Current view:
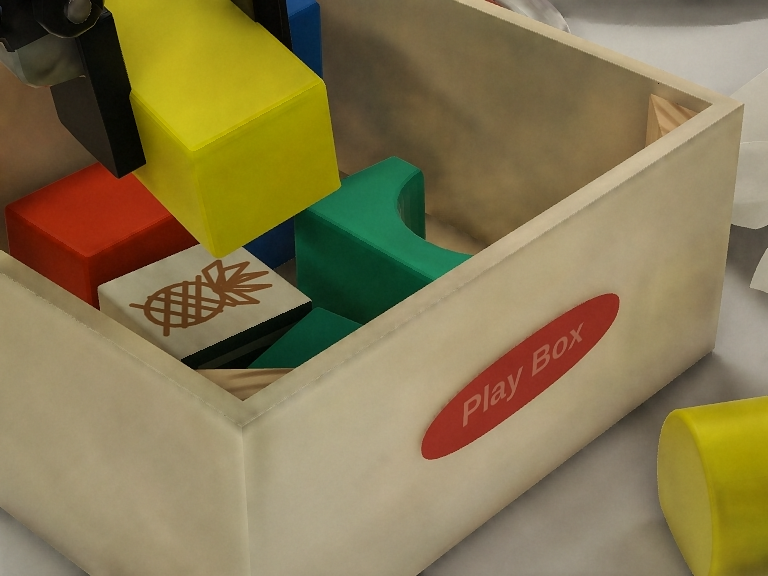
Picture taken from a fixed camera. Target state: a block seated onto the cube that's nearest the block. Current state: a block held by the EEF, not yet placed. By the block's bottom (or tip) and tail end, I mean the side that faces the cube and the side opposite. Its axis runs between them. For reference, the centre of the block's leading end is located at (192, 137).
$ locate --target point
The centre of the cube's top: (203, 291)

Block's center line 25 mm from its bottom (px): (173, 40)
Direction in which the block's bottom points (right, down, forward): [0.05, 0.65, 0.76]
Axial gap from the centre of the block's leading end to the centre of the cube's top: 23.8 mm
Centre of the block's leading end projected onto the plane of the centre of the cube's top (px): (201, 239)
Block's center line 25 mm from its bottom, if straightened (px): (182, 21)
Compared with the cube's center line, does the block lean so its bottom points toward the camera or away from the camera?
Away
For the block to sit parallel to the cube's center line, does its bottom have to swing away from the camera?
No
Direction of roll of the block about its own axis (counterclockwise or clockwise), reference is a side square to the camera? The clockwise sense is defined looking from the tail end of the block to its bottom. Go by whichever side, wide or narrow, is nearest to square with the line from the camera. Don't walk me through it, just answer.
Counterclockwise
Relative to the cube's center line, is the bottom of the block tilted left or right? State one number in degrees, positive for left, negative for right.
-4
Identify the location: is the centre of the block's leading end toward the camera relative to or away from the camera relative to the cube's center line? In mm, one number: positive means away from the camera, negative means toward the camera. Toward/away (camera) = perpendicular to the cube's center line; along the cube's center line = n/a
18.1
